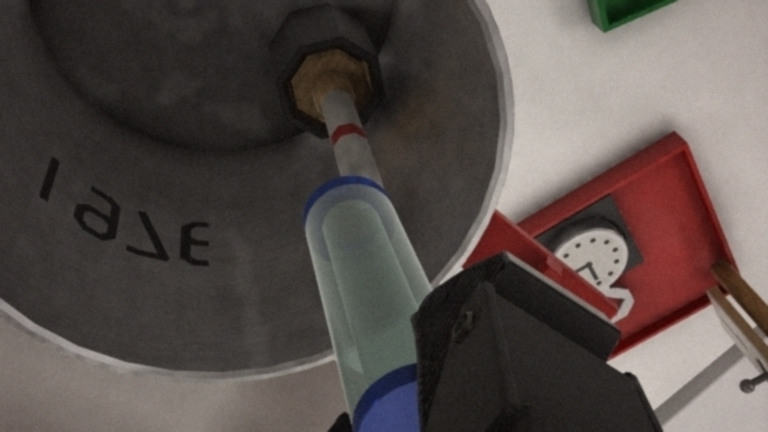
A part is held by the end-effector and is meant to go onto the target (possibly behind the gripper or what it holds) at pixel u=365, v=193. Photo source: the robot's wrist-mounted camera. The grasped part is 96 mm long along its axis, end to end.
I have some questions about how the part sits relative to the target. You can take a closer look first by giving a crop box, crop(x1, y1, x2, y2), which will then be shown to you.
crop(220, 160, 410, 350)
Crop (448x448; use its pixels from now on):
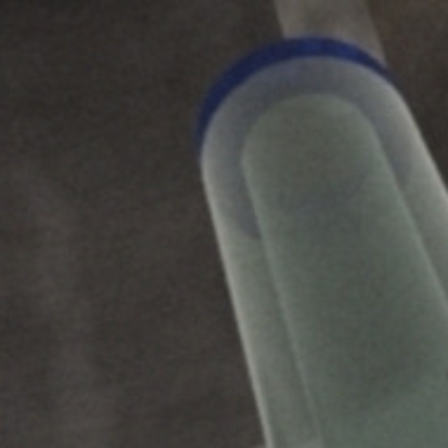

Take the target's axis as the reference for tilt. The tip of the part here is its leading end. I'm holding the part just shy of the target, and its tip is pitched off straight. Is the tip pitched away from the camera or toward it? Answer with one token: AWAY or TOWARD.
AWAY
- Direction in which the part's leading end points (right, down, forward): [-0.20, -0.46, 0.87]
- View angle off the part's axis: 29°
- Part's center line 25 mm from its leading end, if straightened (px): (333, 246)
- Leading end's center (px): (301, 133)
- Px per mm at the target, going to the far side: 6.2
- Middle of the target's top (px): (343, 79)
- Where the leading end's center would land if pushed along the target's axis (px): (292, 97)

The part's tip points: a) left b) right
a
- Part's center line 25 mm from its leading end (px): (335, 229)
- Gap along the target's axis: 9 mm
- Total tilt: 6°
